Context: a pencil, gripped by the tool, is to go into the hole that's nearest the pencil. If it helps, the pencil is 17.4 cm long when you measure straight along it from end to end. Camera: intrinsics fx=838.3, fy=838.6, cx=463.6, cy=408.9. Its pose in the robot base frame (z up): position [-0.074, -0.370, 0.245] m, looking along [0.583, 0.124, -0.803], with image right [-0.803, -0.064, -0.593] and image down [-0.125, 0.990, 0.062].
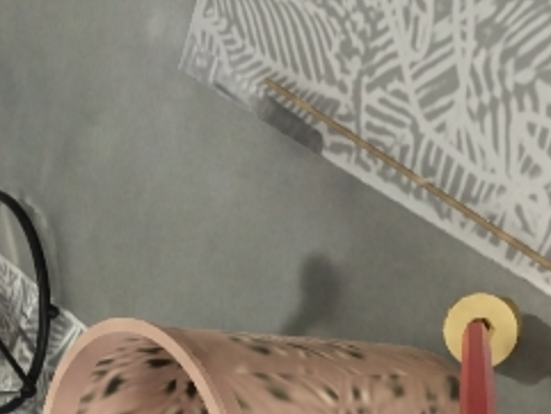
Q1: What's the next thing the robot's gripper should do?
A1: Tilt the pencil's rear end 2 deg to the right and 10 deg toward the top of the picture, pivoting on its leading end. Move the pencil 2.4 mm to the right. Then slide it straight in.
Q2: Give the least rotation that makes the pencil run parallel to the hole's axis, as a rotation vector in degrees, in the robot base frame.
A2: [8, -1, 6]
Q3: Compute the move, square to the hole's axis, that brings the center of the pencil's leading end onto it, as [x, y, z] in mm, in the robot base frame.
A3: [-1.9, 0.1, -1.5]
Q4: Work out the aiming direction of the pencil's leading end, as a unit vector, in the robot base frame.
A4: [0.59, -0.18, -0.79]
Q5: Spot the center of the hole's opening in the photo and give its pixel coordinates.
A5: (480, 331)
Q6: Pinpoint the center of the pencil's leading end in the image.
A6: (475, 332)
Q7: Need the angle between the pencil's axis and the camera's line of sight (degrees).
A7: 12 deg
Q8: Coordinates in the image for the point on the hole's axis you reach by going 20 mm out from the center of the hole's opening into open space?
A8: (484, 333)
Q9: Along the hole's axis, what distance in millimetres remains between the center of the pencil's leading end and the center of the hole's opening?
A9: Unclear when looking along the axis: probably 0 to 24 mm. A look from the side would settle it.
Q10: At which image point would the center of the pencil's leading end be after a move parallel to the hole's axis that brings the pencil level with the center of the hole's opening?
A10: (472, 330)
